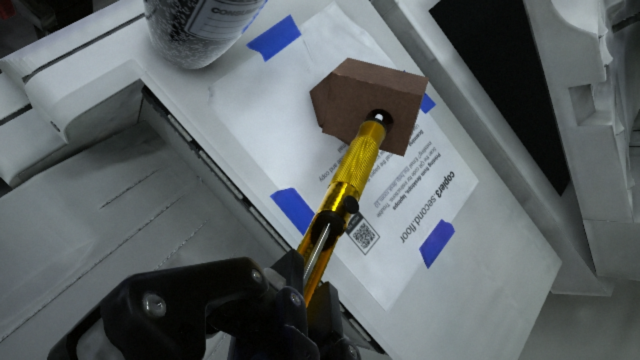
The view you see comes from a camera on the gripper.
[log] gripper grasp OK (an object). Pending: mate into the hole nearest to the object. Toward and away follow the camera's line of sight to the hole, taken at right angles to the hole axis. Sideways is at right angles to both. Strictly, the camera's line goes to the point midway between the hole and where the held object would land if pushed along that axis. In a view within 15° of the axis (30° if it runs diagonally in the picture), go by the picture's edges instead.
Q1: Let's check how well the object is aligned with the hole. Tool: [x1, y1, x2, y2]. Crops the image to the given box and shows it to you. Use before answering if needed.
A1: [300, 30, 420, 150]
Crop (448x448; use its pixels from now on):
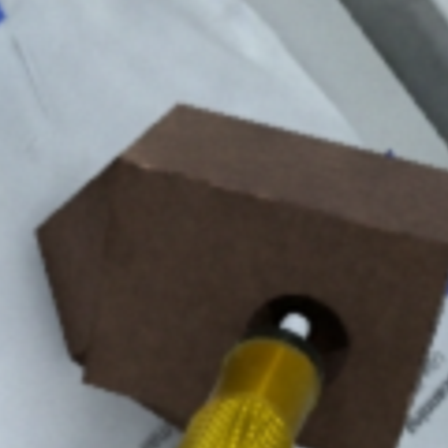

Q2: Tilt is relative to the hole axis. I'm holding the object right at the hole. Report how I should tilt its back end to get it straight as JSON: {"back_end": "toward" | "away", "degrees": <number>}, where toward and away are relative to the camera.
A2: {"back_end": "toward", "degrees": 6.3}

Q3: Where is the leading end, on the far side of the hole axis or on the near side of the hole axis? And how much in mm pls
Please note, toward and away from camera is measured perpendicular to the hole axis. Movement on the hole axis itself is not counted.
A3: Near side, 8.5 mm

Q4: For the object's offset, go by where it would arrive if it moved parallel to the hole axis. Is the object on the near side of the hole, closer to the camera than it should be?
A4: Yes
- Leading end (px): [295, 325]
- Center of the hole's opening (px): [296, 345]
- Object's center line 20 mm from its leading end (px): [272, 374]
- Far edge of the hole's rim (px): [272, 386]
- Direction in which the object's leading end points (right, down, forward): [0.33, -0.59, 0.74]
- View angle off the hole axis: 25.3°
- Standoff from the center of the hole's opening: 9.8 mm
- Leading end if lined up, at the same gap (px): [286, 363]
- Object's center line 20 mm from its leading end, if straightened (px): [273, 363]
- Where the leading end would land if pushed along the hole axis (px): [305, 308]
